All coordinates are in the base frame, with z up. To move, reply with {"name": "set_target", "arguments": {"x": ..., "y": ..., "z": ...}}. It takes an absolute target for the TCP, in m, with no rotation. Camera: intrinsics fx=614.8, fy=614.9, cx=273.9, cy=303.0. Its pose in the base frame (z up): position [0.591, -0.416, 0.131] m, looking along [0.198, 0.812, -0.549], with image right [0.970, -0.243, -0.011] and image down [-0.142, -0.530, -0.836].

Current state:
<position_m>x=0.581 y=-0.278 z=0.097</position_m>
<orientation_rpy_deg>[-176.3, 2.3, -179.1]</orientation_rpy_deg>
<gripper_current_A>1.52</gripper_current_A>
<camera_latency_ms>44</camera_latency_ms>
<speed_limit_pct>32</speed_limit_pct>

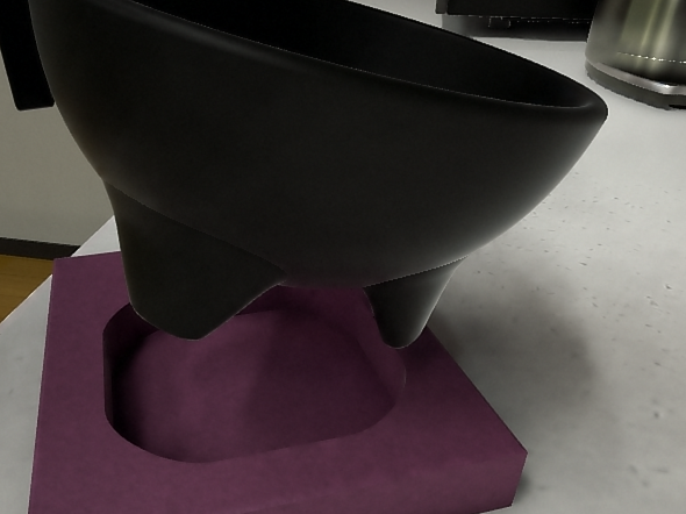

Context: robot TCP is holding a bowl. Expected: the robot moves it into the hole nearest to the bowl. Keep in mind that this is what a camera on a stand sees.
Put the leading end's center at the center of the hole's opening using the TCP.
{"name": "set_target", "arguments": {"x": 0.576, "y": -0.276, "z": 0.068}}

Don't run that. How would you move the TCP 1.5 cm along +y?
{"name": "set_target", "arguments": {"x": 0.581, "y": -0.263, "z": 0.097}}
